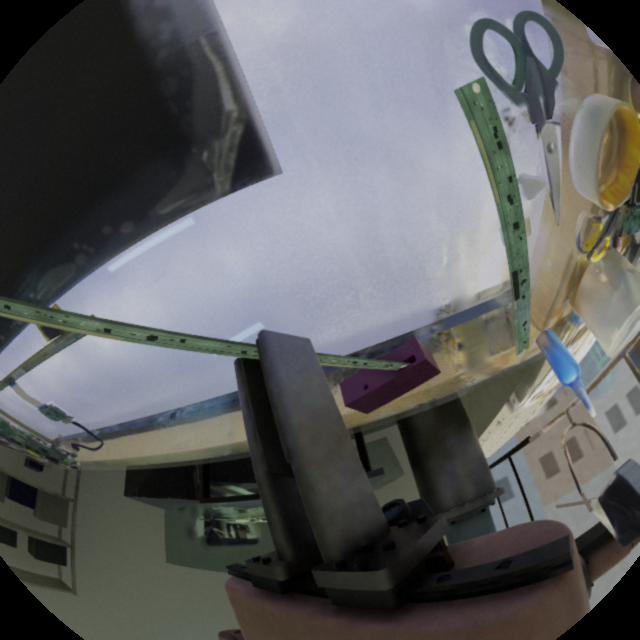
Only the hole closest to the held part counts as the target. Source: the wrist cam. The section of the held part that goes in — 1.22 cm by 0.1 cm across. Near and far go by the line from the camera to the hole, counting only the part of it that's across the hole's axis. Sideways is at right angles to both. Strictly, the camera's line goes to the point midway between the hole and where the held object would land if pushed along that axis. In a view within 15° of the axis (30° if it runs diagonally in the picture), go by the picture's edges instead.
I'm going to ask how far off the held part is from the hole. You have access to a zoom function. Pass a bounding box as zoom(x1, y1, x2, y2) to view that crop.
zoom(350, 300, 450, 400)
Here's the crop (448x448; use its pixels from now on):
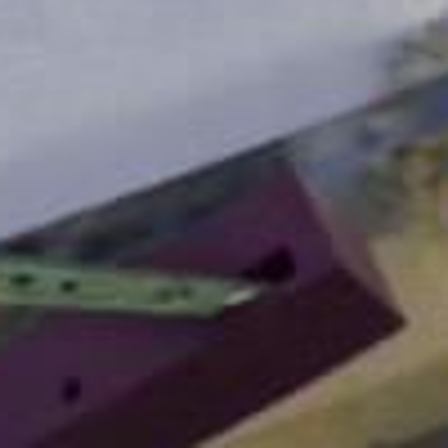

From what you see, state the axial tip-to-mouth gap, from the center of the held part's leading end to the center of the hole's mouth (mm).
2.5

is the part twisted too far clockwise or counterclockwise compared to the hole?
clockwise

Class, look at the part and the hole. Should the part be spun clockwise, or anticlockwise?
anticlockwise

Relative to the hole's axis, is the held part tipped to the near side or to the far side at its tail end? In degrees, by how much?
8.3° to the near side

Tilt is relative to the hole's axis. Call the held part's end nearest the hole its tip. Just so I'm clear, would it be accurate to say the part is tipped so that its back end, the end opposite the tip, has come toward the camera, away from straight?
Yes

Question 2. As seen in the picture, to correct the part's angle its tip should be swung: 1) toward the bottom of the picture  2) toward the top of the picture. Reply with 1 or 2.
1

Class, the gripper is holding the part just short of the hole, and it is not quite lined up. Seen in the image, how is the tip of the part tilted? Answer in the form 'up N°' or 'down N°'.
up 13.9°

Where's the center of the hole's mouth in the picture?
(251, 283)

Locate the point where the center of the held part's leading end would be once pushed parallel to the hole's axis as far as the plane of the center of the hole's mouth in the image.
(246, 303)

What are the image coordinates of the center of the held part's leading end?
(239, 298)

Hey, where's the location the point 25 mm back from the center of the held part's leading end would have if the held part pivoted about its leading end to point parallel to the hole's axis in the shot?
(169, 247)

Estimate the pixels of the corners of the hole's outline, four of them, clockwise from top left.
(205, 294), (286, 244), (298, 271), (216, 321)
